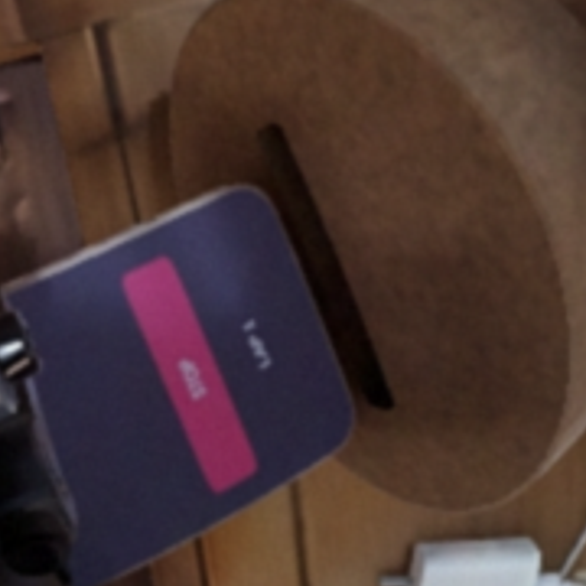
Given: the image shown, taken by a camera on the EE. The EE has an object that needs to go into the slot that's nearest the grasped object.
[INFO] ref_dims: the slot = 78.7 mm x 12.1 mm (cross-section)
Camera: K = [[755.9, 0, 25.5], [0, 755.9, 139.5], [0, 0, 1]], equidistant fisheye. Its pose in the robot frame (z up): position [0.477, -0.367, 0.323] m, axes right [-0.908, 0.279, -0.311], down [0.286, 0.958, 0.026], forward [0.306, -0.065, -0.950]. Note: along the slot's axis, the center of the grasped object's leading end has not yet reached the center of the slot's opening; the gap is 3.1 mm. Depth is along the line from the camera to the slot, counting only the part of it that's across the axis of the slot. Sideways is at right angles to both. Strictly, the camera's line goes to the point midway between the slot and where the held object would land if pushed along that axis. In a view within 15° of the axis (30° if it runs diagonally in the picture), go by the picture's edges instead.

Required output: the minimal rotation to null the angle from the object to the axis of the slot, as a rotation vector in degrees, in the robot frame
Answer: [0, -3, 0]
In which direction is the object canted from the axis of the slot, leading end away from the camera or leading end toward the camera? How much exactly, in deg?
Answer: toward, 3 deg
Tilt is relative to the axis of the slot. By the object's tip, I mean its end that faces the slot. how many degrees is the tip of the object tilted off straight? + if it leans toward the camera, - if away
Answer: +3°
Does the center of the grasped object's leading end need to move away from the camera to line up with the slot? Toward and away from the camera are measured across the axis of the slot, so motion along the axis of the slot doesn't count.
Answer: no
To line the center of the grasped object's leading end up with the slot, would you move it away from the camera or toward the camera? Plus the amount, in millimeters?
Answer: toward, 10.3 mm
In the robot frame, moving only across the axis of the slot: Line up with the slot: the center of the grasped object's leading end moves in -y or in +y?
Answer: -y
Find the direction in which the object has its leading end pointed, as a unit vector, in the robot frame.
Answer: [-0.86, -0.12, -0.49]
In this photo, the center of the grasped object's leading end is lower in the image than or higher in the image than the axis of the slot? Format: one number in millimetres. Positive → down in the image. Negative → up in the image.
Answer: 4.9
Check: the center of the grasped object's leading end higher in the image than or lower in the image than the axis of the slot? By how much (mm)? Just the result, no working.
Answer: lower, 4.9 mm
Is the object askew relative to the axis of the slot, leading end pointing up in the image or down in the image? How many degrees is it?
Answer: down, 1 deg
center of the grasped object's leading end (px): (312,305)
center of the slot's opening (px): (329,272)
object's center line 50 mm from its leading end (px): (142,398)
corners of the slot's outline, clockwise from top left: (253,131), (277,120), (397,411), (368,406)
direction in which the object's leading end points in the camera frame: [0.90, -0.37, 0.21]
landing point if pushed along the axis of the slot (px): (321,299)
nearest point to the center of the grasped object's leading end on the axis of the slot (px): (320,278)
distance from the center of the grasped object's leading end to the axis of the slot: 11.4 mm
